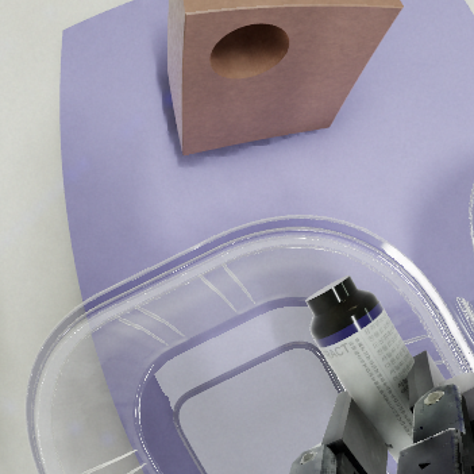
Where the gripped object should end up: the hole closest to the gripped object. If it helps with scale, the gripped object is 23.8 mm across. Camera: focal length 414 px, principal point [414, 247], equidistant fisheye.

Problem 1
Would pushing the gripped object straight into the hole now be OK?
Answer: Not yet. Swing the gripped object's tail end 9° left and 10° toward the camera, pivoting on its leading end. Move the gripped object 16 mm toward the camera. Then push it straight in.
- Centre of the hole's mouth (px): [249, 52]
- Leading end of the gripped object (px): [327, 287]
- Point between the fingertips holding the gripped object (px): [397, 394]
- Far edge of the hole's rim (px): [256, 75]
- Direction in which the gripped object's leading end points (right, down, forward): [-0.48, -0.87, -0.10]
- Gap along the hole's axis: 80 mm
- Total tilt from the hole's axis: 14°
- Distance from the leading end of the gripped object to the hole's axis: 16 mm
